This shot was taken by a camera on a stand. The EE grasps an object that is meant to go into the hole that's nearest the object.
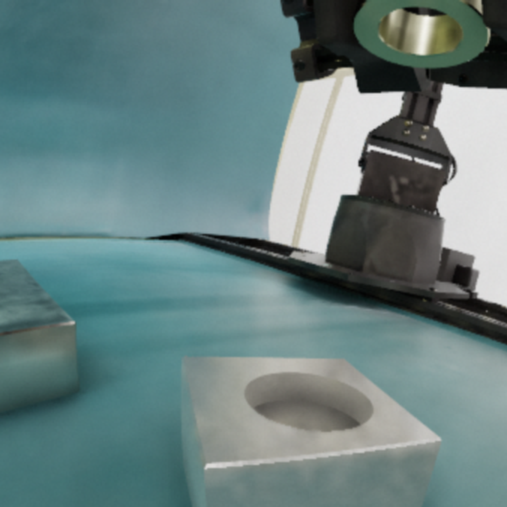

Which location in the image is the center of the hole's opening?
[309, 397]
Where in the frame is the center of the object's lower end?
[420, 33]
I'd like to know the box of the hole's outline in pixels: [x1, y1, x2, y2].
[244, 372, 373, 431]
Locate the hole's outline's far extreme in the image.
[314, 374]
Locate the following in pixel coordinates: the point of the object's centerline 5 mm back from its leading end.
[423, 15]
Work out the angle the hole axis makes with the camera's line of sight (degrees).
65.5
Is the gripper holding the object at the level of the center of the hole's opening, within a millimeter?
No
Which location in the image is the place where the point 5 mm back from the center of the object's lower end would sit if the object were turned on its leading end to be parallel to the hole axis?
[427, 13]
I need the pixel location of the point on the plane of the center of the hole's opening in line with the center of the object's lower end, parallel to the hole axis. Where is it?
[327, 414]
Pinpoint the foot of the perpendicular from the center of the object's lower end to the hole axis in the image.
[394, 42]
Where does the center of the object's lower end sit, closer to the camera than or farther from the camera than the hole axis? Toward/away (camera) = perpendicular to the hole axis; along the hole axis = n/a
Closer
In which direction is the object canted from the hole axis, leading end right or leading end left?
Right
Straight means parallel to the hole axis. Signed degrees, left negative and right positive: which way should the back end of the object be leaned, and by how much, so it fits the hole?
+6.2°
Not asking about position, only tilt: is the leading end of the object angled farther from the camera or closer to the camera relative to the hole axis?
Closer
